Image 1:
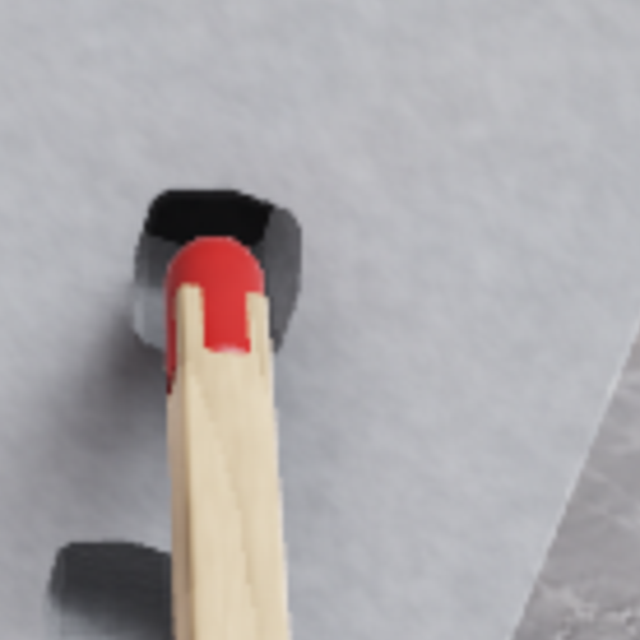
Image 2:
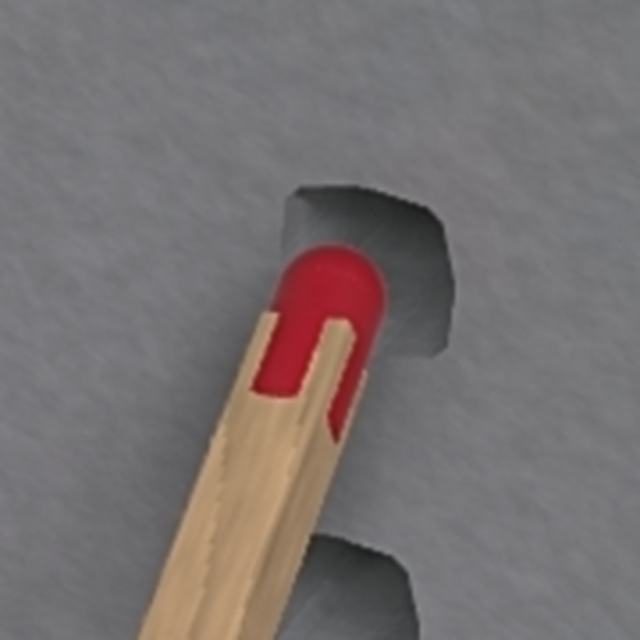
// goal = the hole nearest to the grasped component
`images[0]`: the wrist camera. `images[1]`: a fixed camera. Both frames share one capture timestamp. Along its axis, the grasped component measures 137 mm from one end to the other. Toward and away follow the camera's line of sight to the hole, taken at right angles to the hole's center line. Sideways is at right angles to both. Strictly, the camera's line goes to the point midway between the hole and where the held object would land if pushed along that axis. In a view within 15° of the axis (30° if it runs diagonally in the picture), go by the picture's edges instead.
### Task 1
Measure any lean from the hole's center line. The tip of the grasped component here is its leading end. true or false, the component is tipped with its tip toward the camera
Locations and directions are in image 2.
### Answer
true
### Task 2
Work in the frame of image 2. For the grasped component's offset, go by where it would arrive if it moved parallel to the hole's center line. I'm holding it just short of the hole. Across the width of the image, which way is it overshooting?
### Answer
To the left.
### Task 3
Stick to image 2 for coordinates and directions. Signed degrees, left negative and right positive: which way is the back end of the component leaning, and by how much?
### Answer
+18.2°
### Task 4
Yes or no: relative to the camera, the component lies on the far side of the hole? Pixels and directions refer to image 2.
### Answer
No
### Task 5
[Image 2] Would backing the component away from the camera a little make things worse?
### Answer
No
